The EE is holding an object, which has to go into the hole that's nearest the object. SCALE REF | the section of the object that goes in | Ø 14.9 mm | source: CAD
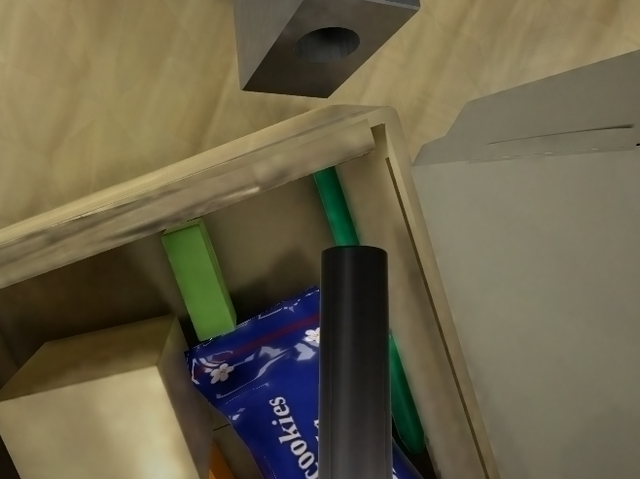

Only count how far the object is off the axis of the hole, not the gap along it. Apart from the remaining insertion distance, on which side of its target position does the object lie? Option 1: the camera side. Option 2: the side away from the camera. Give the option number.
1
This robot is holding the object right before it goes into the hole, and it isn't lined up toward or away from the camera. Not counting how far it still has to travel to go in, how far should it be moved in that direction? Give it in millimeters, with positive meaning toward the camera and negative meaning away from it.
-2.0 mm
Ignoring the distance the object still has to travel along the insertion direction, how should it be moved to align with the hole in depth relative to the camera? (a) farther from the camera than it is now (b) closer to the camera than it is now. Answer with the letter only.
a
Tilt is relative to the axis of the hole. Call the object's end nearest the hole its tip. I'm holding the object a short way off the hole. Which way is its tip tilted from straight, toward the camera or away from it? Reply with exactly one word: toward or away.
away
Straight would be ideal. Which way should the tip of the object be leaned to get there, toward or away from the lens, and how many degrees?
Toward the lens, 4°
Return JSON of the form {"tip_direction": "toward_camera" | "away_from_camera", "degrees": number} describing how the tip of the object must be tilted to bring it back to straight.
{"tip_direction": "toward_camera", "degrees": 4}
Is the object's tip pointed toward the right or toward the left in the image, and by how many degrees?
Toward the right, 7°
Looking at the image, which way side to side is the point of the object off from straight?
Right
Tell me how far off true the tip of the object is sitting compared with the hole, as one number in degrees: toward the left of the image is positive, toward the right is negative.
-7°
